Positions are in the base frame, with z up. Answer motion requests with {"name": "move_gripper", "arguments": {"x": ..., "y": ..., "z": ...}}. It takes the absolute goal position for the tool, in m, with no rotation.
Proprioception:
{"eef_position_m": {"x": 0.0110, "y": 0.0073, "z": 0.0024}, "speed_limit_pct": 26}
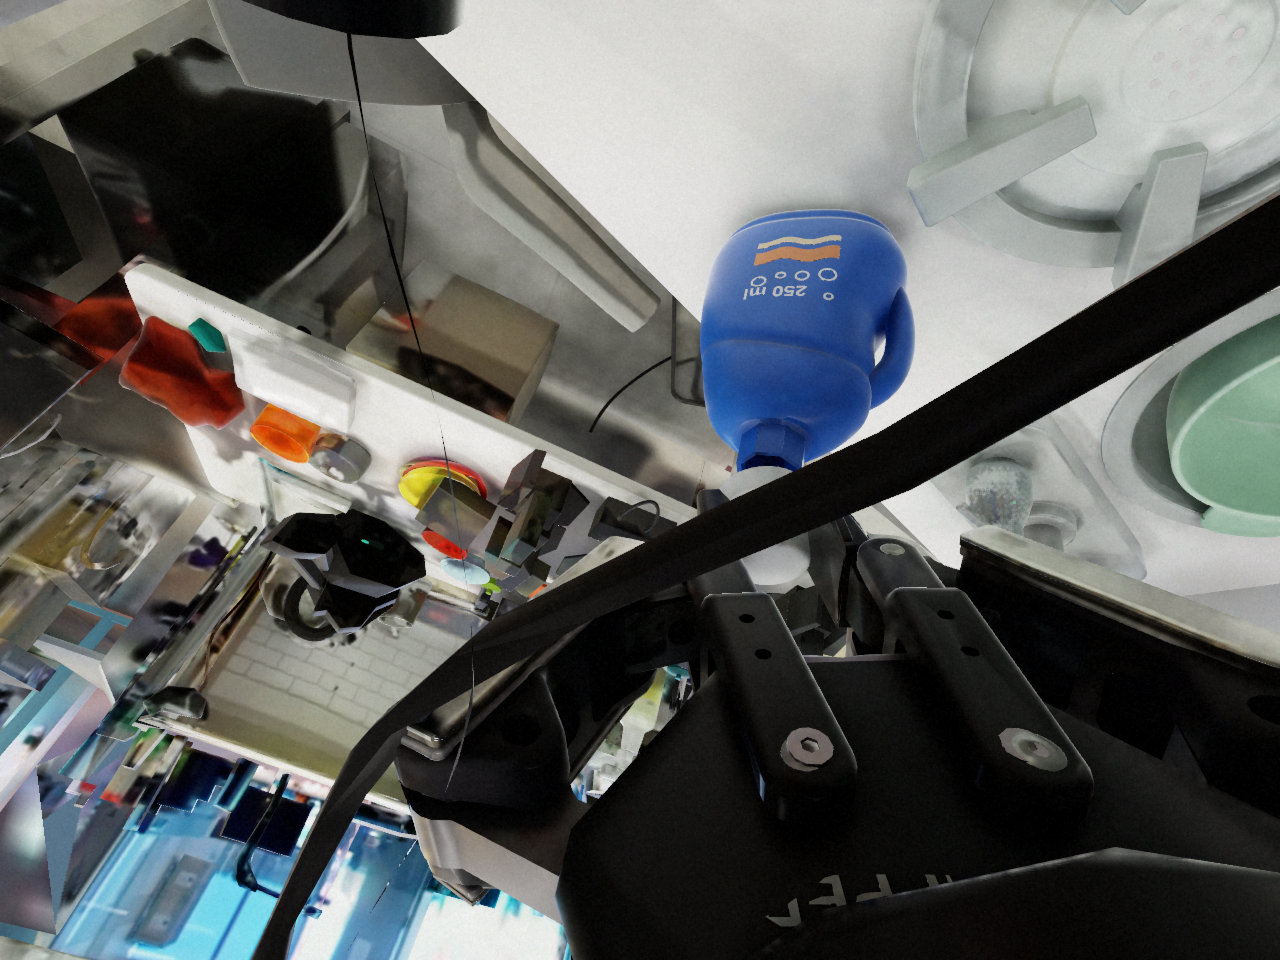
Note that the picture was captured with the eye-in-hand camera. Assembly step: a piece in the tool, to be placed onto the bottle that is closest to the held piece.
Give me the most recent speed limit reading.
26%

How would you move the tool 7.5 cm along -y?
{"name": "move_gripper", "arguments": {"x": 0.0110, "y": -0.0677, "z": 0.0024}}

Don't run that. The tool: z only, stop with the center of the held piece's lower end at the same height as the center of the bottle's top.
{"name": "move_gripper", "arguments": {"x": 0.0110, "y": 0.0073, "z": -0.0088}}
